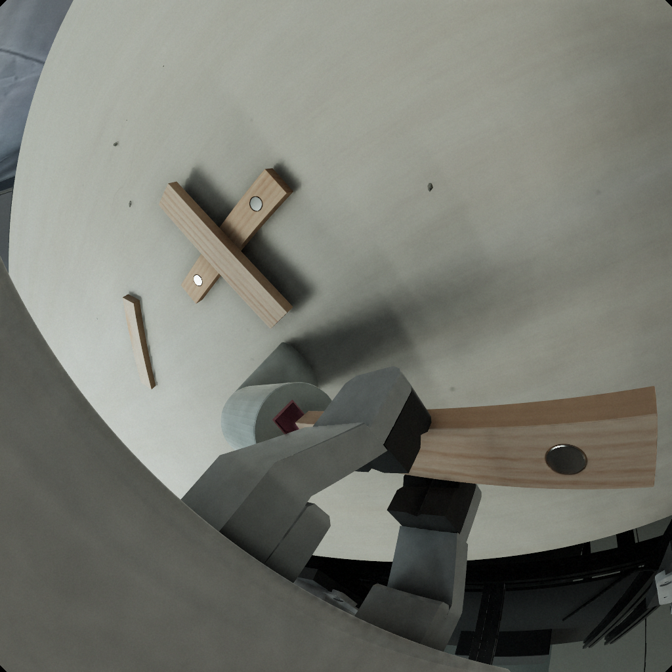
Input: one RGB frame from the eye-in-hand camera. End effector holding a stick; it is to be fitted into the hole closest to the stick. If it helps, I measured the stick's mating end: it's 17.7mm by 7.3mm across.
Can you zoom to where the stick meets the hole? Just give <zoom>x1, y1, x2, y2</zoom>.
<zoom>230, 380, 350, 500</zoom>
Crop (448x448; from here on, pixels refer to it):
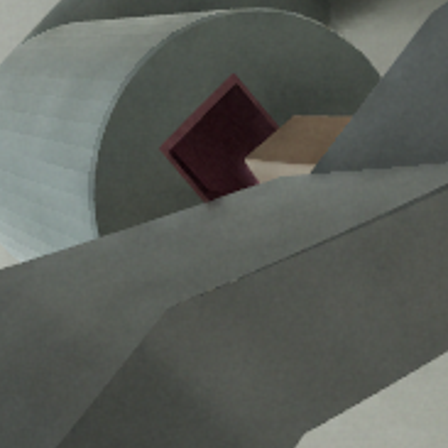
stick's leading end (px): [314, 205]
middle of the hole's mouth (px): [264, 189]
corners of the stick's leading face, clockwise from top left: [241, 158], [292, 114], [381, 247], [335, 292]
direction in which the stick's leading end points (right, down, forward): [-0.58, 0.19, 0.79]
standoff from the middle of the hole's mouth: 7.8 mm
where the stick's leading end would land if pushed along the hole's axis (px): [277, 197]
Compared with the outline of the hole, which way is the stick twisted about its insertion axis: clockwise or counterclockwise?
It's twisted clockwise.
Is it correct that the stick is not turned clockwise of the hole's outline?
No
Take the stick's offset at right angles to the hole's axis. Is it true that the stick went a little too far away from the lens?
Yes
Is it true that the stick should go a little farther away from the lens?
No
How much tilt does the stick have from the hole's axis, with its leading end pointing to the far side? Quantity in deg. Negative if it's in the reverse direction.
-1
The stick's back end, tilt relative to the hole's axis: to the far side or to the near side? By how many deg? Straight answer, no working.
1 degree to the far side
